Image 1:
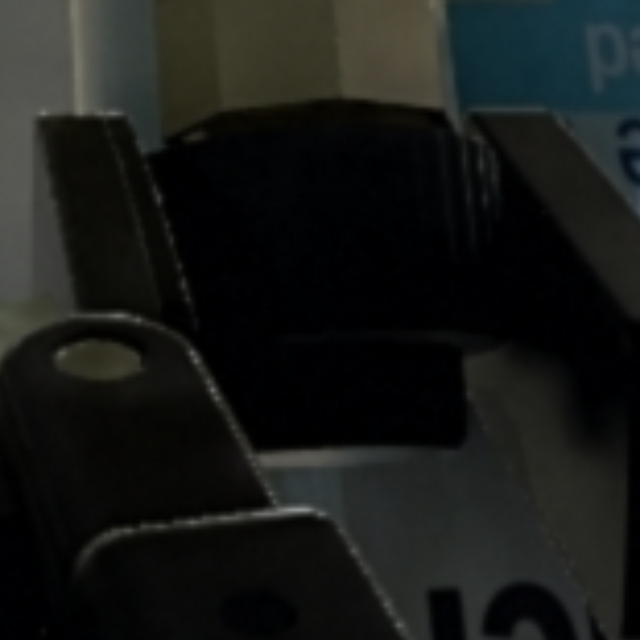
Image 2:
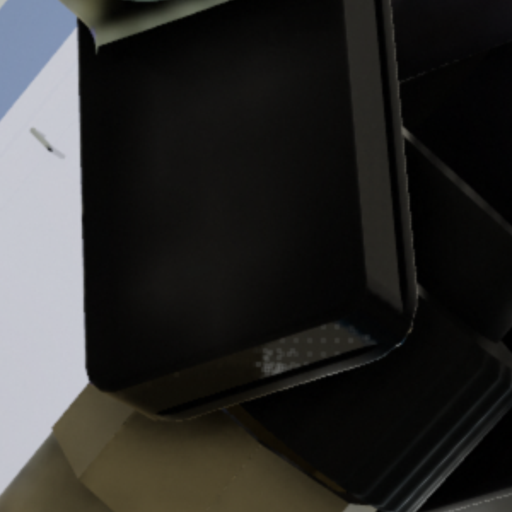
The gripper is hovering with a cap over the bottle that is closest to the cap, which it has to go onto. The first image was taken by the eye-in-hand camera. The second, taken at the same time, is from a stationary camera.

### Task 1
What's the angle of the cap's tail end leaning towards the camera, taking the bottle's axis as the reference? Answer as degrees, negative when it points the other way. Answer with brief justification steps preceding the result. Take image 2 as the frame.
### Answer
If it were straight, the cap would be seen about 82° from end-on
It's seen about 81° from end-on
Its tail end leans 82 - 81 = 1° nearer to the camera, so its leading end points further from the camera
So: 1
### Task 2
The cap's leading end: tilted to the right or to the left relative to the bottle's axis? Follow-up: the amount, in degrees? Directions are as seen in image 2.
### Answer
3 deg left
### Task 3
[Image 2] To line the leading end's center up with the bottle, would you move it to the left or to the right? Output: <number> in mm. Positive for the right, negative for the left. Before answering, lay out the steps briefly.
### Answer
Leading end at (271, 392), bottle at (262, 414)
Gap along the axis ≈ 1.8 mm
Pushed straight on, it lands at (256, 410)
Its miss has a component of 7.2 px to the left
Scale that way ≈ 13.72 px/mm
Offset = 7.2 / 13.72 = 0.5 mm
So: 0.5
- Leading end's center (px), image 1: (304, 162)
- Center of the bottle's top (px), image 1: (312, 139)
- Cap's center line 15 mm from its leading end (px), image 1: (324, 374)
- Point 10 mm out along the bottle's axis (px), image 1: (324, 276)
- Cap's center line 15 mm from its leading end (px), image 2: (409, 240)
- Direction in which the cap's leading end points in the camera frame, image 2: [-0.68, 0.73, 0.04]
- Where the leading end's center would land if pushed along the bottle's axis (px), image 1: (302, 139)
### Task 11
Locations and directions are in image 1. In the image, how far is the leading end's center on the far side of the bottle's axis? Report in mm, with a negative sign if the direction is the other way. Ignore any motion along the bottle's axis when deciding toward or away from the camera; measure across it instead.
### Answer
-0.2
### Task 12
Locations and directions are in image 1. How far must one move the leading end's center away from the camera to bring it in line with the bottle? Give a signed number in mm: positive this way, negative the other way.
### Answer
0.2
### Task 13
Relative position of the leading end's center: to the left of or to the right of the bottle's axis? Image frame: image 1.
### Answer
Left
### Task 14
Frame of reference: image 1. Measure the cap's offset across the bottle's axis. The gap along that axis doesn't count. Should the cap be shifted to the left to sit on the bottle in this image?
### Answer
No
